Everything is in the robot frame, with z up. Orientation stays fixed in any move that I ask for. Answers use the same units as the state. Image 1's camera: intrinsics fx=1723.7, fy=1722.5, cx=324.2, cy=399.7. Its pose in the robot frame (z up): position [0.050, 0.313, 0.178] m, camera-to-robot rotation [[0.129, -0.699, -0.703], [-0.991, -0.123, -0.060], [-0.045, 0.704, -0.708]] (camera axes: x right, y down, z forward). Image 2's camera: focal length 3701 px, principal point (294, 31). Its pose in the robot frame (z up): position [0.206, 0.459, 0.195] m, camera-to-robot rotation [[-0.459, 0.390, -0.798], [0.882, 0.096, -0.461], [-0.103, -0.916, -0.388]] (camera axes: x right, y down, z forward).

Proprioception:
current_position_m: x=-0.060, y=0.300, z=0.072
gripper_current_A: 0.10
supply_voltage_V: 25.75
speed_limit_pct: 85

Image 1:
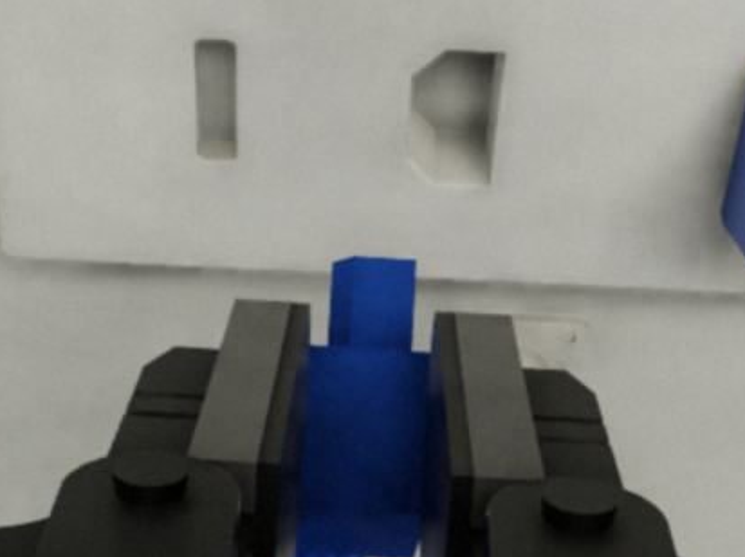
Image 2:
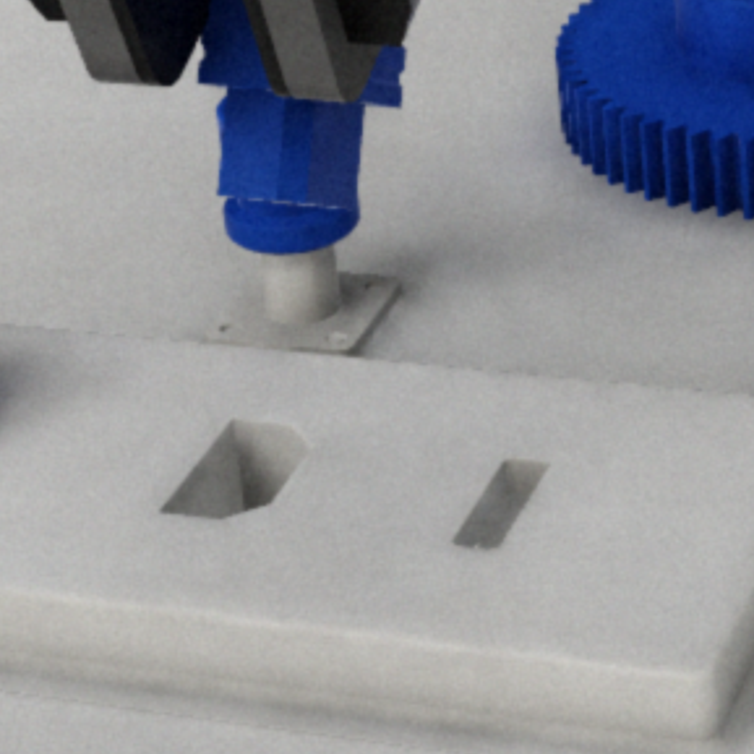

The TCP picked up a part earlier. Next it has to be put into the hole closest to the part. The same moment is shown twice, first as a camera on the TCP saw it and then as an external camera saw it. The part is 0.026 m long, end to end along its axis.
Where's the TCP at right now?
x=-0.060, y=0.300, z=0.072
